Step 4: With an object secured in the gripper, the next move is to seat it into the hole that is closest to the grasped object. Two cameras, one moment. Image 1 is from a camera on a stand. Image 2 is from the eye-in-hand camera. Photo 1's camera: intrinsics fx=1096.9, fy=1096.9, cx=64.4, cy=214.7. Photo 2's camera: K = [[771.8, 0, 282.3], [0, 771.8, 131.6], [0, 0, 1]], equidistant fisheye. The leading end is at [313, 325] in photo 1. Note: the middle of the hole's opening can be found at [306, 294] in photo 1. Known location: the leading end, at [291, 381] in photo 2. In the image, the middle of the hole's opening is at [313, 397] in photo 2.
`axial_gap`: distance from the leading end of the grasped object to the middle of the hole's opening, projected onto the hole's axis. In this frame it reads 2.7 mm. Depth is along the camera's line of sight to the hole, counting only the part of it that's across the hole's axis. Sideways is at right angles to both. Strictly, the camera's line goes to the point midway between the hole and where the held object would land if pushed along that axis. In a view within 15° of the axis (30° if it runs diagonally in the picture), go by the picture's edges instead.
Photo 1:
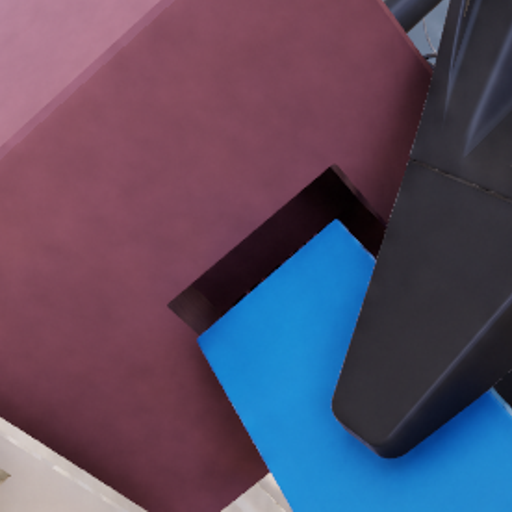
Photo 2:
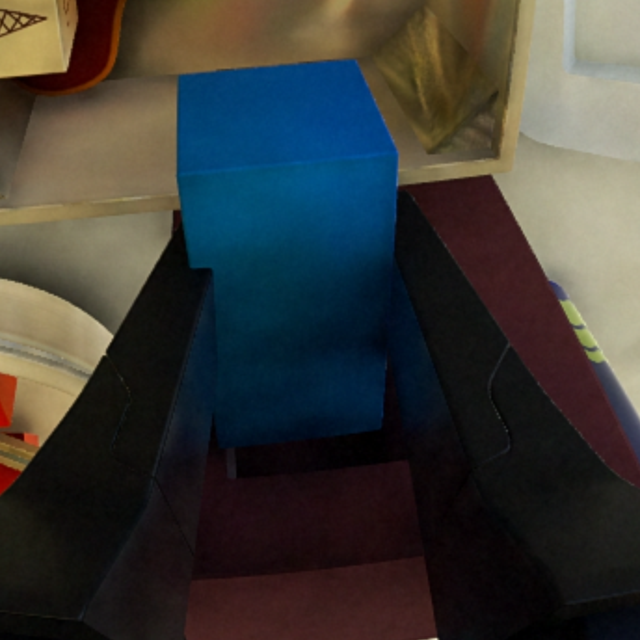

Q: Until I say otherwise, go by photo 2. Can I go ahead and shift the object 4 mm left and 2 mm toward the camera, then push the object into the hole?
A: No. That move goes the wrong way. Move the object 4 mm right and 2 mm toward the camera. Then guide it straight in.
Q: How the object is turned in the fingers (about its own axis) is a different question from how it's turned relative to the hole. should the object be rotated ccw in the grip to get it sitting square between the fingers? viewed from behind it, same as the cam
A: no
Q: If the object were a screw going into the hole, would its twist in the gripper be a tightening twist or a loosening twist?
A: It would be a loosening twist of 6 degrees.
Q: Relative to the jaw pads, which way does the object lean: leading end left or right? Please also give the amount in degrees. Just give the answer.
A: 1 deg right
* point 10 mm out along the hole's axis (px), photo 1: [333, 330]
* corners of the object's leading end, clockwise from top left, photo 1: [194, 338], [335, 216], [427, 313], [294, 423]
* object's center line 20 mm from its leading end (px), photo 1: [371, 405]
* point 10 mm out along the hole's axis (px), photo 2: [312, 363]
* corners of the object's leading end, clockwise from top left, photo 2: [211, 335], [352, 319], [381, 430], [219, 450]
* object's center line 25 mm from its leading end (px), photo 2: [286, 284]
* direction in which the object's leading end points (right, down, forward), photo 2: [0.04, 0.86, 0.51]
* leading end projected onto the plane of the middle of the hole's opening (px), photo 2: [291, 390]
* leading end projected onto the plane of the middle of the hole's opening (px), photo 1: [306, 316]
